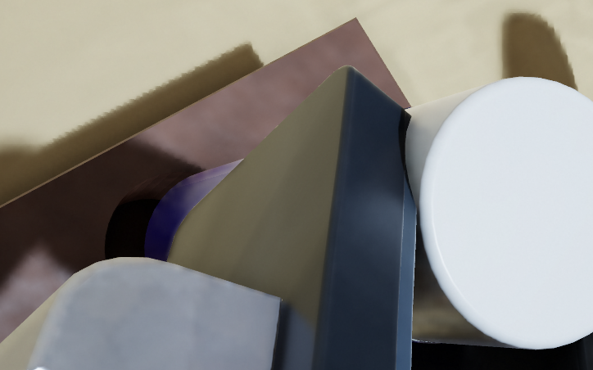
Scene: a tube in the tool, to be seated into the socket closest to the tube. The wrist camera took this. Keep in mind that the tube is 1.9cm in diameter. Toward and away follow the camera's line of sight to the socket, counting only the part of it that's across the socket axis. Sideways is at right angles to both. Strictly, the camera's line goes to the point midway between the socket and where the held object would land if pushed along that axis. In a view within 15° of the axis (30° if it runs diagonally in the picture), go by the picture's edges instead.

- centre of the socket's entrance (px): x=186, y=250
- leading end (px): x=221, y=248
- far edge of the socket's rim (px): x=250, y=211
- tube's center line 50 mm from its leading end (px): x=422, y=224
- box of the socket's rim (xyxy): [104, 172, 262, 331]
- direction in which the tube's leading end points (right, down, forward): [-0.46, 0.13, 0.88]
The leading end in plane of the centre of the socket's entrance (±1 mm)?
no
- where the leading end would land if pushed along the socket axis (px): x=207, y=256
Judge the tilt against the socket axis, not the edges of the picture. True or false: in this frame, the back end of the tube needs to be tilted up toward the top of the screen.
True
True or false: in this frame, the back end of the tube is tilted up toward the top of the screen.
False
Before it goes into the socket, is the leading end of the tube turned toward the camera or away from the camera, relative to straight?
away
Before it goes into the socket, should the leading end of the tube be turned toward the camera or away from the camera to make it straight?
toward
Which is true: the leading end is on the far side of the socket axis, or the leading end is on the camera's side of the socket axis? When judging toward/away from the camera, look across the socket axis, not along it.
far side
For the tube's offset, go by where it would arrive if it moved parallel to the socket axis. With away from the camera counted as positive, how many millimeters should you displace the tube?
-2 mm
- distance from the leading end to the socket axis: 3 mm
